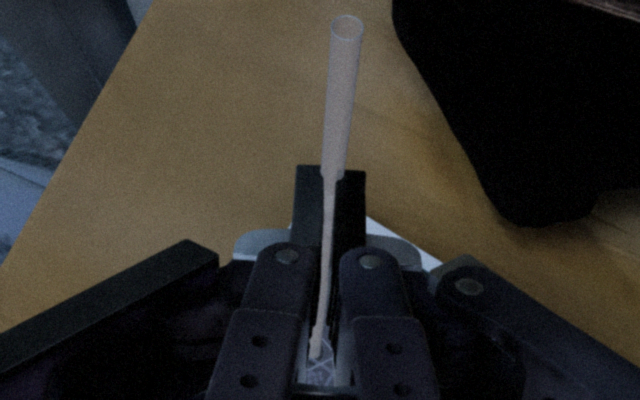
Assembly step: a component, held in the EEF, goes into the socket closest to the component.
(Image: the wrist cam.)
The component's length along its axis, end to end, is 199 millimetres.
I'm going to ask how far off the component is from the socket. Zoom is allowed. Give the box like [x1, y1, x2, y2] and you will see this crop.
[270, 300, 370, 400]
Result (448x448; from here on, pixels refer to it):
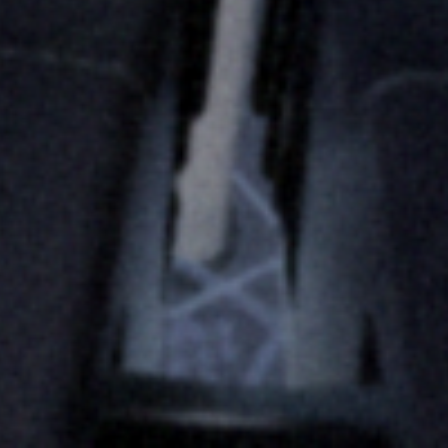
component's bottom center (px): (195, 230)
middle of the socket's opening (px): (194, 219)
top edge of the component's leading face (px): (195, 198)
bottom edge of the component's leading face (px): (195, 262)
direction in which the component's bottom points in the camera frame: [-0.04, 0.48, 0.88]
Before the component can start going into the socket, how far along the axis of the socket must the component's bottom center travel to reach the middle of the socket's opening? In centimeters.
Hard to tell when looking along the axis: about 0 to 1 cm. A look from the side would settle it.
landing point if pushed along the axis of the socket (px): (194, 231)
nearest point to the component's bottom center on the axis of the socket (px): (194, 219)
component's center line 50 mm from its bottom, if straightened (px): (214, 195)
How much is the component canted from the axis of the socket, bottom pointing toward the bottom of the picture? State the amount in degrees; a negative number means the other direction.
14
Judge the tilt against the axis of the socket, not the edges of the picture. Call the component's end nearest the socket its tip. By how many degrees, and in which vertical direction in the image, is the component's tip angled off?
14° down
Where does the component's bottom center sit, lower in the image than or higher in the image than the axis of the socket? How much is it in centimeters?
lower, 0.1 cm
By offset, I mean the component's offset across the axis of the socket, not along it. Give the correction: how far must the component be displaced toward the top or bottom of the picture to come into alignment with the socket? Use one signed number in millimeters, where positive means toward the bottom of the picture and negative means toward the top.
-1 mm
